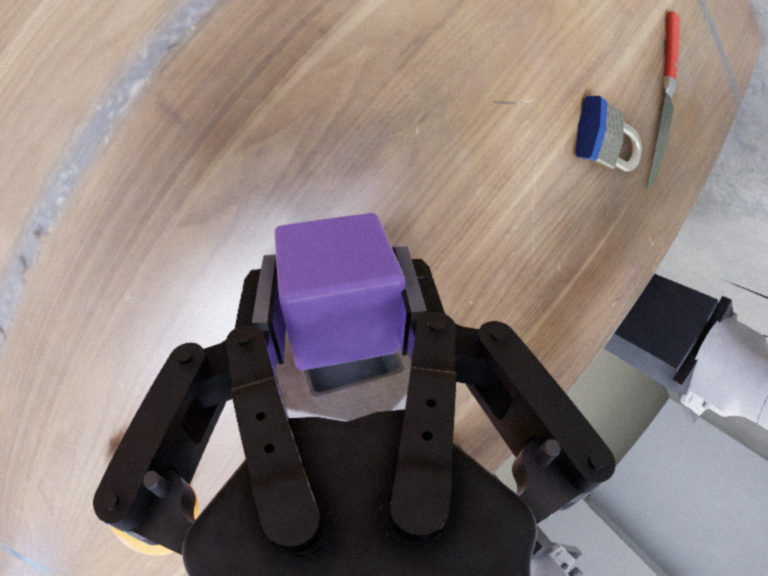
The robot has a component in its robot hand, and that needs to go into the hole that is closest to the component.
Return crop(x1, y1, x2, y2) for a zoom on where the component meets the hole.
crop(200, 220, 520, 540)
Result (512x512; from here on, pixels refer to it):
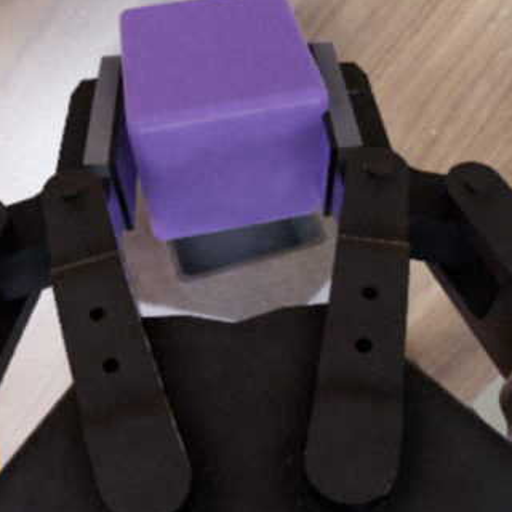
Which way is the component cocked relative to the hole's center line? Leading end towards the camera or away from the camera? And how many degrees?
towards, 3 degrees
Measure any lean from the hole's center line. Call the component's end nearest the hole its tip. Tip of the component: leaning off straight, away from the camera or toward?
Toward
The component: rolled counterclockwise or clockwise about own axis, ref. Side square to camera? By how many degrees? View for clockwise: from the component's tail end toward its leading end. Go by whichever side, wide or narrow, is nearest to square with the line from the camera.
counterclockwise, 6 degrees
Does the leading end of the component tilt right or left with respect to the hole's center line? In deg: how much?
right, 1 degree
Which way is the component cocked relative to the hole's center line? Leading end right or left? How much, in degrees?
right, 1 degree
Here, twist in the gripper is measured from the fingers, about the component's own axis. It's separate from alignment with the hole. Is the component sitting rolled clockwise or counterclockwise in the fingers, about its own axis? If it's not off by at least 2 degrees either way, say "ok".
counterclockwise
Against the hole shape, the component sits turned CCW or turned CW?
CW
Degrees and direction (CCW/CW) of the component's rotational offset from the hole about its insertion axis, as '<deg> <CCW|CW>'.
6 CW
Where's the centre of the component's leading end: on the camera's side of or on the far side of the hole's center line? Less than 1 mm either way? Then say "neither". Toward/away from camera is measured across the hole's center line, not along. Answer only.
camera's side
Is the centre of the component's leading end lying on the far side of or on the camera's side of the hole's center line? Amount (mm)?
camera's side, 8 mm
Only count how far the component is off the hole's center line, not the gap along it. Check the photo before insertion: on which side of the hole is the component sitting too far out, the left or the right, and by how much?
The left, 2 mm
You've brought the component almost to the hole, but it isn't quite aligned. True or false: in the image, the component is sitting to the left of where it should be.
True
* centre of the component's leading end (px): [223, 168]
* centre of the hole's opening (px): [232, 201]
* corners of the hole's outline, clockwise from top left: [151, 166], [274, 135], [321, 238], [183, 277]
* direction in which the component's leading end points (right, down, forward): [-0.03, 0.71, 0.70]
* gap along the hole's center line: 29 mm
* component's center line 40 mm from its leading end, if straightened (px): [217, 57]
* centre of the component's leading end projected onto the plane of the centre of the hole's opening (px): [227, 225]
